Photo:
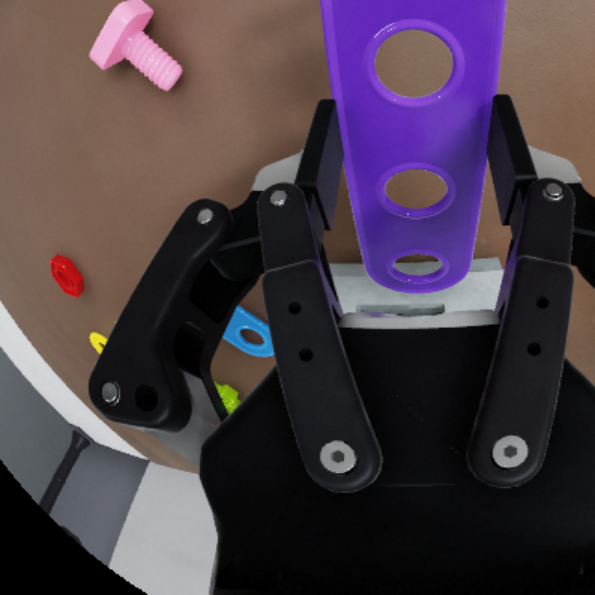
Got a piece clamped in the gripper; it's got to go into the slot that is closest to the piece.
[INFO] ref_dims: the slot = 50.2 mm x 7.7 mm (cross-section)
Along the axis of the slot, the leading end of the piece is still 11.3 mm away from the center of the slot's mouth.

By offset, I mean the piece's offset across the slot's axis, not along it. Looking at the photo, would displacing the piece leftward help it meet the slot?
Yes

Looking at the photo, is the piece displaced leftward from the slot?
No

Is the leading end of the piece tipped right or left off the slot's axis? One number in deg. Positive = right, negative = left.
-1.8

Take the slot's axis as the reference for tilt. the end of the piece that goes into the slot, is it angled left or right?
left
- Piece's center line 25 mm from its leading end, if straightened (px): [416, 269]
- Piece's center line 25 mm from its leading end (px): [417, 266]
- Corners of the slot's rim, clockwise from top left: [355, 304], [444, 302], [445, 315], [354, 316]

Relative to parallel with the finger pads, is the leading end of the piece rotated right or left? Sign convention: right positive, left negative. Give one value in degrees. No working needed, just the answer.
-0.2
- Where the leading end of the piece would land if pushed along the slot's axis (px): [418, 299]

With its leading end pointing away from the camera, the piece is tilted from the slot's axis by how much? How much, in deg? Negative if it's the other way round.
-4.3

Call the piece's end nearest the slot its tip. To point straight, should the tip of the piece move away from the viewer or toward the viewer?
away

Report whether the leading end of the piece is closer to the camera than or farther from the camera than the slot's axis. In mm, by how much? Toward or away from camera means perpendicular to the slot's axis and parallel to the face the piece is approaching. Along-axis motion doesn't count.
5 mm farther
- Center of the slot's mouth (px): [400, 310]
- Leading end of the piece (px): [418, 291]
